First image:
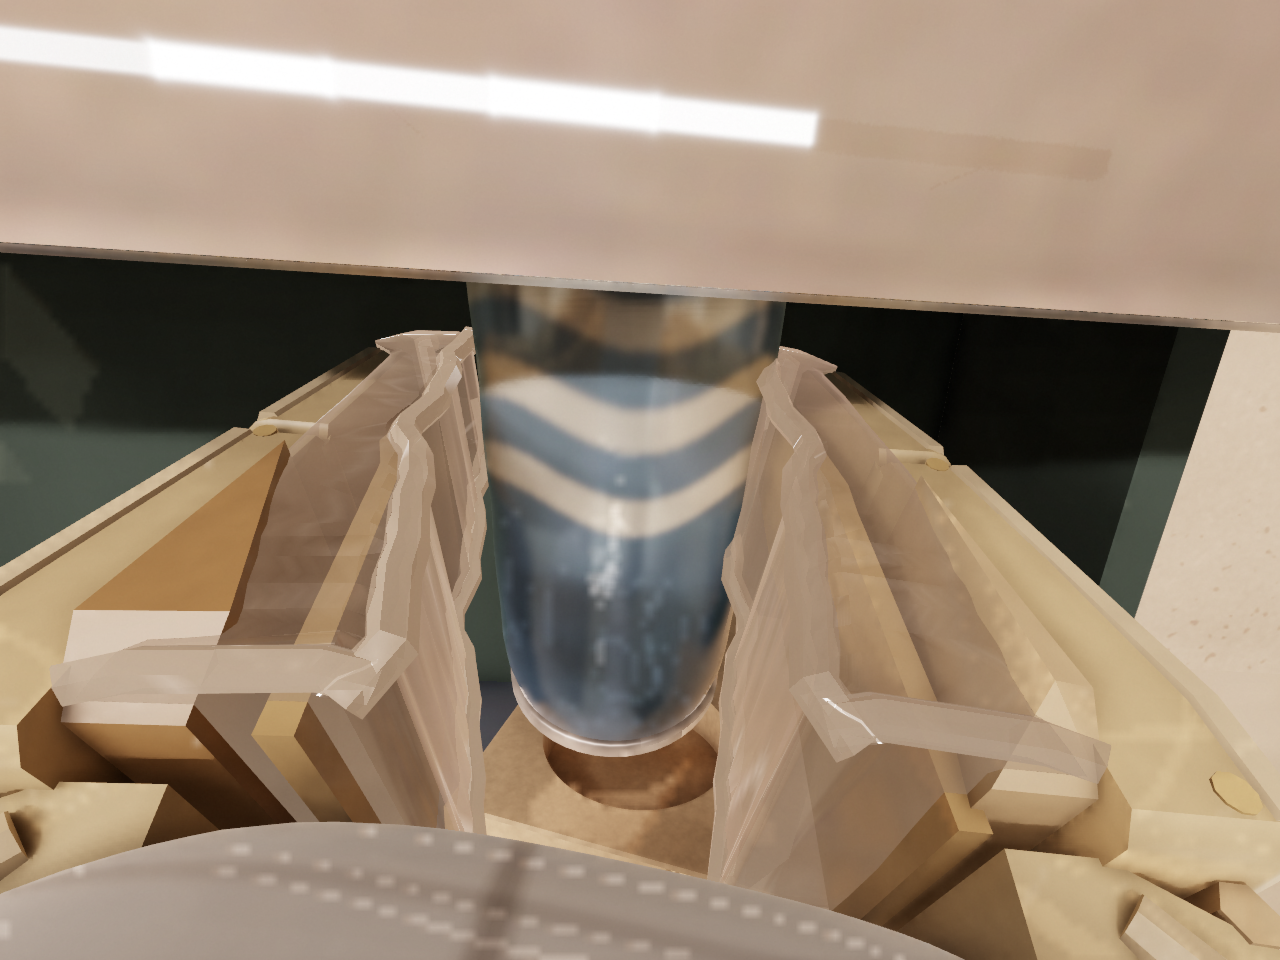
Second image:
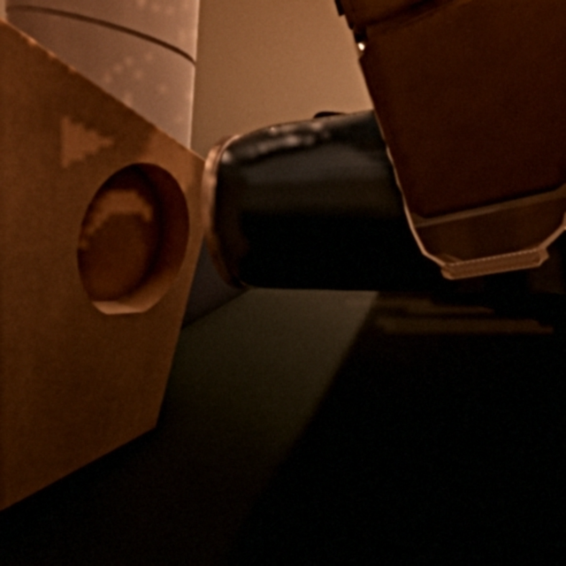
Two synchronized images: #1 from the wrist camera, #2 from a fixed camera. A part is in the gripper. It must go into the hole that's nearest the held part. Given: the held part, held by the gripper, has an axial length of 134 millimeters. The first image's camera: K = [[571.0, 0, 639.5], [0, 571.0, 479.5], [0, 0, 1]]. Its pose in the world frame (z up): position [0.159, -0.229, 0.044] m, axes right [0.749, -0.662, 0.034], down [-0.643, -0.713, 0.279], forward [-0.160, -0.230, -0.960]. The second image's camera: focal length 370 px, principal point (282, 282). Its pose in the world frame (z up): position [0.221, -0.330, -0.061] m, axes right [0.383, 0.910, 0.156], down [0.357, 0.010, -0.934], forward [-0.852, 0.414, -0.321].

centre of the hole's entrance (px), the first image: (637, 732)
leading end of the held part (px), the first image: (615, 664)
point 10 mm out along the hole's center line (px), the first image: (639, 703)
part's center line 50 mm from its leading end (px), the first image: (620, 497)
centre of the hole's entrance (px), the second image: (143, 242)
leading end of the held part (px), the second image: (242, 215)
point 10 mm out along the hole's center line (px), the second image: (166, 249)
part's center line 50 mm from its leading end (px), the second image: (397, 206)
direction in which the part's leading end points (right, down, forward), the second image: [-0.93, -0.01, 0.36]
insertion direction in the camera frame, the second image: [-0.92, -0.26, 0.30]
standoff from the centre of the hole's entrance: 34 mm
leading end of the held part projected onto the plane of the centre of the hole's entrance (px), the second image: (159, 196)
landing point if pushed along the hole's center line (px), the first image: (610, 774)
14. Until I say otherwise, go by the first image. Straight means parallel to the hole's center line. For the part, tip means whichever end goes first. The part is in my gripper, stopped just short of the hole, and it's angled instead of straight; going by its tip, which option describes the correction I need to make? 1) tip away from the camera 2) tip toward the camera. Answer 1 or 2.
2
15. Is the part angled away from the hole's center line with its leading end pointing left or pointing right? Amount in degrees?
0°
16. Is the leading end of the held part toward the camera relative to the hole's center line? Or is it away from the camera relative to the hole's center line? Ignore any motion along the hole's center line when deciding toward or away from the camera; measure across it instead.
toward
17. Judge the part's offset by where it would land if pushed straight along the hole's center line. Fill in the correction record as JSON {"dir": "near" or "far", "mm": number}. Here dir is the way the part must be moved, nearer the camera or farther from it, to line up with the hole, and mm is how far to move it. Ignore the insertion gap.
{"dir": "far", "mm": 17}
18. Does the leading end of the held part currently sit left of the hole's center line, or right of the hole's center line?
left
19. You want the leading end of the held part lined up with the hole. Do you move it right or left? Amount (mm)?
right, 7 mm
